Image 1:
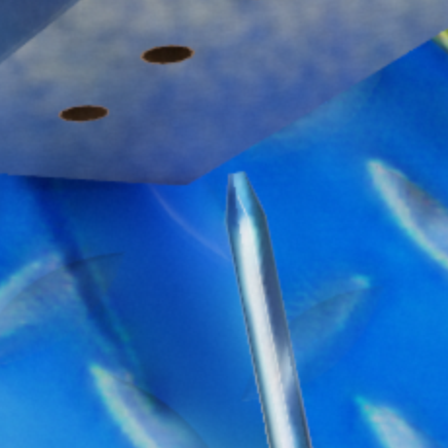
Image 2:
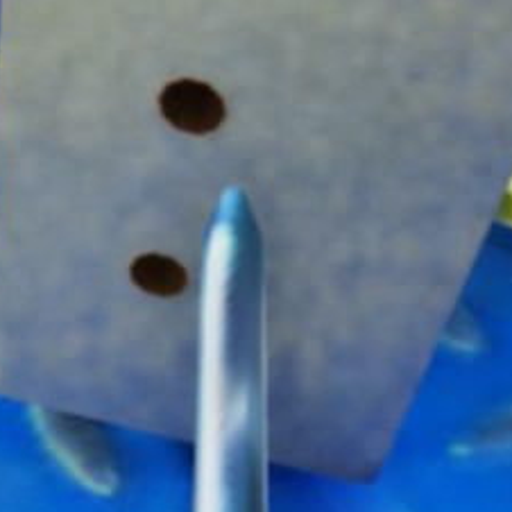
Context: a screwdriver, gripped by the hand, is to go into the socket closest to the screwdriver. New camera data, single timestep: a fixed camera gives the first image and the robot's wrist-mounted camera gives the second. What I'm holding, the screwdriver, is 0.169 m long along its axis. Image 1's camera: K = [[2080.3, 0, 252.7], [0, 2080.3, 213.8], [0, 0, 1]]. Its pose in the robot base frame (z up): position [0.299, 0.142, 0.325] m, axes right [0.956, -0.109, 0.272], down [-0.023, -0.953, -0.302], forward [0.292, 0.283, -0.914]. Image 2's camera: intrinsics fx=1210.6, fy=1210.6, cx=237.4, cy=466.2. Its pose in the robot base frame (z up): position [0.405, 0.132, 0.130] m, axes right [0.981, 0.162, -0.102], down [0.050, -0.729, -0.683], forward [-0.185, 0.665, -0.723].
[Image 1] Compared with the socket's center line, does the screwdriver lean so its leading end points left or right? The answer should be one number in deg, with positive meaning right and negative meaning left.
-4
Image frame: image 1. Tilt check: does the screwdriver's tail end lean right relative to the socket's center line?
yes
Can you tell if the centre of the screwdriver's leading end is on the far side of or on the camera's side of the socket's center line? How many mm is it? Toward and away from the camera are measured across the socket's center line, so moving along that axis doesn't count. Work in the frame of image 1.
1.1 mm to the far side
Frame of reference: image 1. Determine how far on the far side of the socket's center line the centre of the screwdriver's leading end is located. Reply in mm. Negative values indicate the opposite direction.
1.1
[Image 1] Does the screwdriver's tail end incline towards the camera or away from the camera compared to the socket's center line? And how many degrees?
11 degrees away
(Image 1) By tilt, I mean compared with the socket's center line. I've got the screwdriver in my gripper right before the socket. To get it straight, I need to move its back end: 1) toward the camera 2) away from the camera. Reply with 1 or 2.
1
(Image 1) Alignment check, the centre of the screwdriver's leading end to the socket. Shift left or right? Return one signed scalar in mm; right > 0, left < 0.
-7.4
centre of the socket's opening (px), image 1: [167, 54]
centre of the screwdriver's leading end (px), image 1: [236, 173]
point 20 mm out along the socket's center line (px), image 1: [184, 189]
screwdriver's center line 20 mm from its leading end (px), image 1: [265, 314]
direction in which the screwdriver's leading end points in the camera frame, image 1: [-0.20, -0.98, 0.08]
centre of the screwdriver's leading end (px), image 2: [233, 194]
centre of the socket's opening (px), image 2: [192, 107]
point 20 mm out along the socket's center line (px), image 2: [158, 214]
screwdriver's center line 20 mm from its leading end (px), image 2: [233, 354]
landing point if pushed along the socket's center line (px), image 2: [257, 96]
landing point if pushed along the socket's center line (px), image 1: [219, 50]
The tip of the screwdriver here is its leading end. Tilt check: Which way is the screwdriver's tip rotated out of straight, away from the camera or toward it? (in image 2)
The tip is rotated 7° toward the camera.
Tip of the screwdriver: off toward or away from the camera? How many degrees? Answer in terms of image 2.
Toward, 7°
